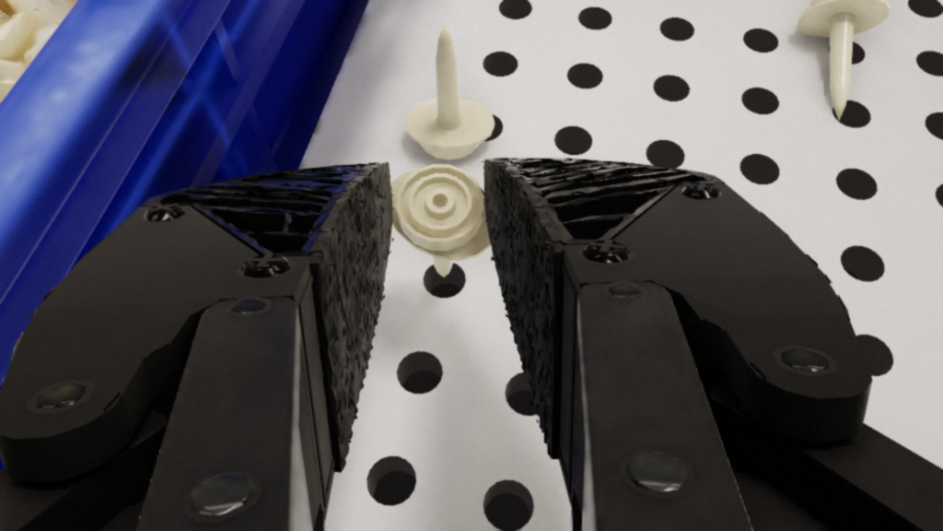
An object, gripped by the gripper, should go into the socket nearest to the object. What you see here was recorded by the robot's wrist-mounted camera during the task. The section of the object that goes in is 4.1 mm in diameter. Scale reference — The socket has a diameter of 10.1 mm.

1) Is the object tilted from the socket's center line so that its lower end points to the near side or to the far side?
Far side
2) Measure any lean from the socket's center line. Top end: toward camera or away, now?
toward
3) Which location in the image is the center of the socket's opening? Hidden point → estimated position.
[444, 279]
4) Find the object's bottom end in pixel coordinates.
[444, 277]
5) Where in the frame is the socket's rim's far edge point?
[442, 261]
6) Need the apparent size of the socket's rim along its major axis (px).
42 px
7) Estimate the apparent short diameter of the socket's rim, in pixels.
37 px
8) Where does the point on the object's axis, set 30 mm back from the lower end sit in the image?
[441, 220]
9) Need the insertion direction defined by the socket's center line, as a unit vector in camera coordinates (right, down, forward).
[0.01, 0.51, 0.86]
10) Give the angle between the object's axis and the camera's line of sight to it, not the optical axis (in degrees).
22 degrees
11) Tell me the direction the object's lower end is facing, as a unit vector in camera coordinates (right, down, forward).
[-0.01, 0.40, 0.92]
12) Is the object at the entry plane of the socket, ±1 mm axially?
Yes
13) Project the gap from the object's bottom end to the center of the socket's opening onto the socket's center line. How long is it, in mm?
1 mm
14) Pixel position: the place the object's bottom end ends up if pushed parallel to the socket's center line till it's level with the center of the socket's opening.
[444, 279]
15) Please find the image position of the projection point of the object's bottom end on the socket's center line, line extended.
[444, 277]
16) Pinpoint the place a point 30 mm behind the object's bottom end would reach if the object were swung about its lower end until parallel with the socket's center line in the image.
[437, 203]
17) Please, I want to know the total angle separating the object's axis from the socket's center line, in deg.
8 degrees
